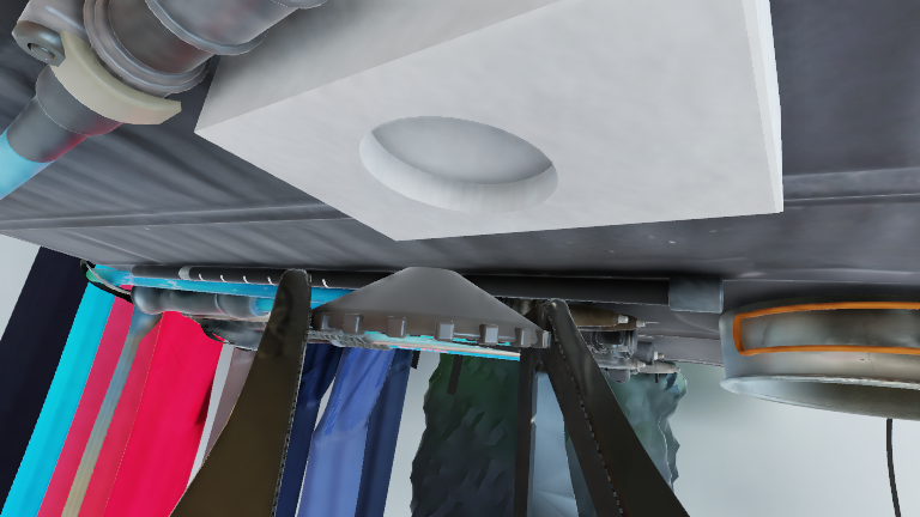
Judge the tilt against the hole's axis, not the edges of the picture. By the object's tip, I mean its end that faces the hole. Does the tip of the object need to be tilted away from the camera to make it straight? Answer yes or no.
yes

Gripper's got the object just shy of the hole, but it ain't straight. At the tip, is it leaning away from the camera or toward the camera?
Toward

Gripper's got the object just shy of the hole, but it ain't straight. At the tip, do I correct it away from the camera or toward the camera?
Away

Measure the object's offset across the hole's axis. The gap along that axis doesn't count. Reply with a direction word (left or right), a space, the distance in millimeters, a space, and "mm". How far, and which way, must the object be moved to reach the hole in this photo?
right 2.0 mm

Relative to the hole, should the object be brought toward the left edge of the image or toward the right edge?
It should be brought toward the right edge.

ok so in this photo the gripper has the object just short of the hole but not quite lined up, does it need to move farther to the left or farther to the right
farther to the right

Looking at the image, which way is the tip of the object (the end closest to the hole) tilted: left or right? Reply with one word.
left

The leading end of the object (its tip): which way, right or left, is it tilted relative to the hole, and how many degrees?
Left, 5°
